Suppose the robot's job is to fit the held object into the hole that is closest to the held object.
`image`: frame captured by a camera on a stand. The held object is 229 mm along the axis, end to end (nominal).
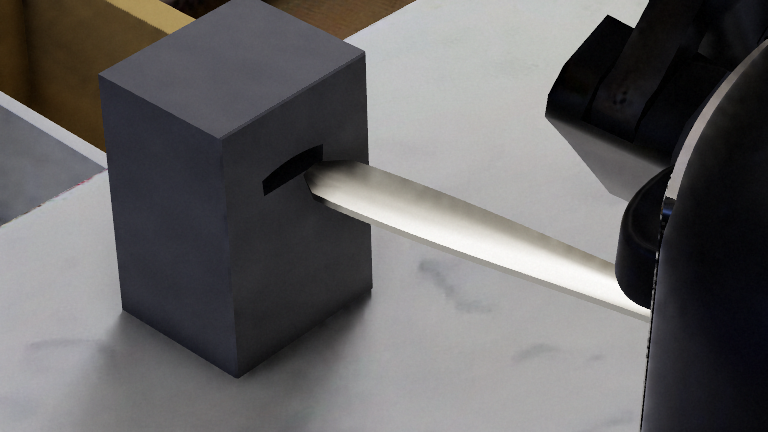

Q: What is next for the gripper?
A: Tilt the held object's tail end 6.1° toward the bottom of the picture and 7.1° to the near side, pivoting on its leading end. Shift the held object 1.5 mm toward the bottom of the picture and 1.8 mm to the near side. Then slide it straight in.
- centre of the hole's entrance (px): (293, 167)
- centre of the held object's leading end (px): (311, 170)
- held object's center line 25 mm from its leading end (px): (399, 204)
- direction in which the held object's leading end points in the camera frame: [-0.83, -0.32, 0.45]
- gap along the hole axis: 3.6 mm
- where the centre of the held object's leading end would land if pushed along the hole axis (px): (300, 164)
